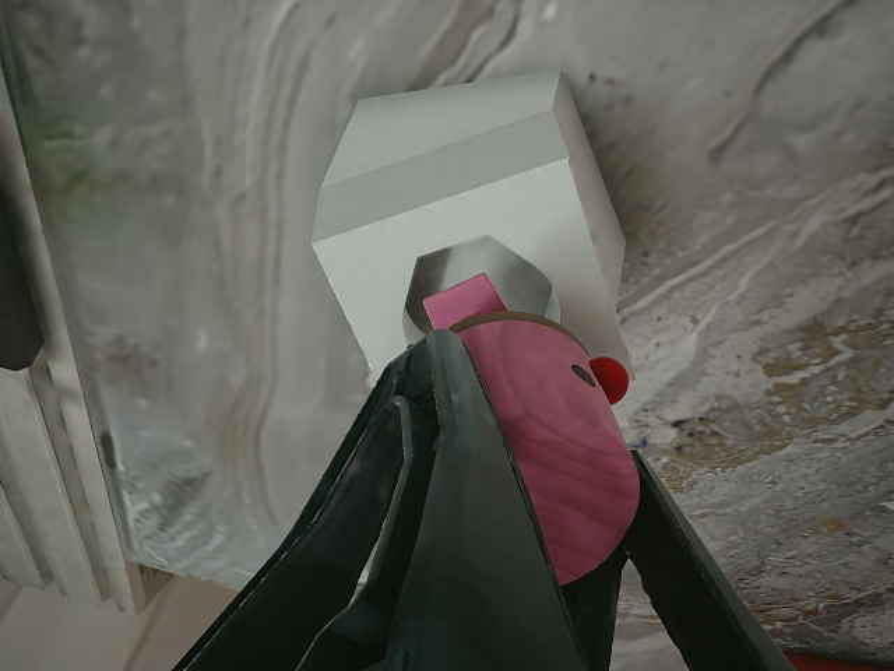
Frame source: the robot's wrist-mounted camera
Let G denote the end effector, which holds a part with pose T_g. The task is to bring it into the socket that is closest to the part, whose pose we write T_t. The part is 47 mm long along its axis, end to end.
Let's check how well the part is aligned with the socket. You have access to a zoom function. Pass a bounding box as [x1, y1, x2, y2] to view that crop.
[290, 140, 710, 560]
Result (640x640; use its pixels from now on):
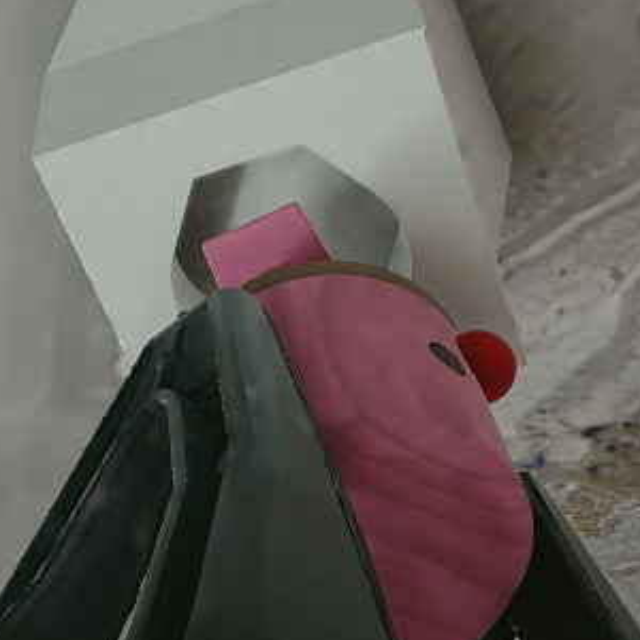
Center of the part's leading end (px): (298, 311)
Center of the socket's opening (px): (291, 273)
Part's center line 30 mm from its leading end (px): (338, 464)
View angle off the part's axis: 33°
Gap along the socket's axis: 3.7 mm
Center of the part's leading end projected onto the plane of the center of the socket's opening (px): (296, 295)
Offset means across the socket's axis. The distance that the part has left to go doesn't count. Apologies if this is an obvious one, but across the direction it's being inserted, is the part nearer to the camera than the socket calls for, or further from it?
further
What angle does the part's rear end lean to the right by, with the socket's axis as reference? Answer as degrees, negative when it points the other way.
4
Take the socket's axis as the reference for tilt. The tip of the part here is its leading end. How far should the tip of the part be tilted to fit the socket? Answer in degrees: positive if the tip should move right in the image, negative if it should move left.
+4°
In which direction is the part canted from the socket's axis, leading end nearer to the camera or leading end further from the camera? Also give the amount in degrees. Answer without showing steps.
Further, 1°
